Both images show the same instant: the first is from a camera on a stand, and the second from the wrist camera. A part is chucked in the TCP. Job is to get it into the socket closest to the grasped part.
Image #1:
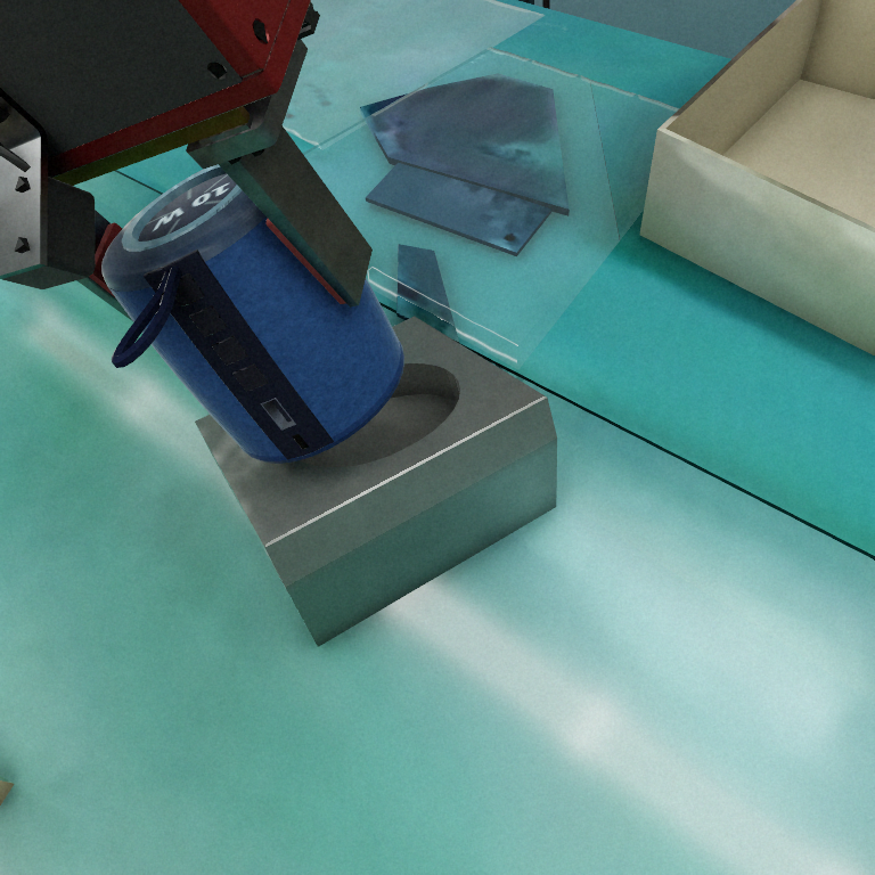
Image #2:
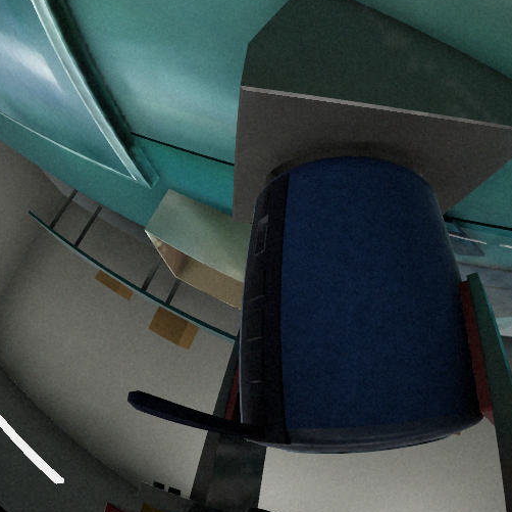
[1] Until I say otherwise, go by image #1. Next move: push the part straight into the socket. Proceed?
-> Not yet. Swing the part's back end 11° to the right and 6° further from the camera, pivoting on its leading end. Shift the part 16 mm to the right and 9 mm further from the camera. Then slide it straight in.
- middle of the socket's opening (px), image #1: (371, 411)
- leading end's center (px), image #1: (321, 394)
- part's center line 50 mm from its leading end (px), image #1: (252, 295)
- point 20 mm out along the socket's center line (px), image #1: (356, 370)
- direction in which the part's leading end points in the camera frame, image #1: [0.41, 0.68, 0.60]
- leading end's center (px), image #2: (346, 215)
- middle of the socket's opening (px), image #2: (343, 191)
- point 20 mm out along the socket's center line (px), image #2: (346, 230)
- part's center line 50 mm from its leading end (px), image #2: (355, 335)
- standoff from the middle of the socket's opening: 20 mm
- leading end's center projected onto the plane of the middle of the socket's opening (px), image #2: (343, 173)
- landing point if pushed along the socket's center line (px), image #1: (338, 435)

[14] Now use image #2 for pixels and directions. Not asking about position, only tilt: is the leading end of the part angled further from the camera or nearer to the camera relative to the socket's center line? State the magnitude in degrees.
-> further, 12°

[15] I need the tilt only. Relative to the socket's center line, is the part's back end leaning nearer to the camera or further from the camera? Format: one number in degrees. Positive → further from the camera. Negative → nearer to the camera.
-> -12
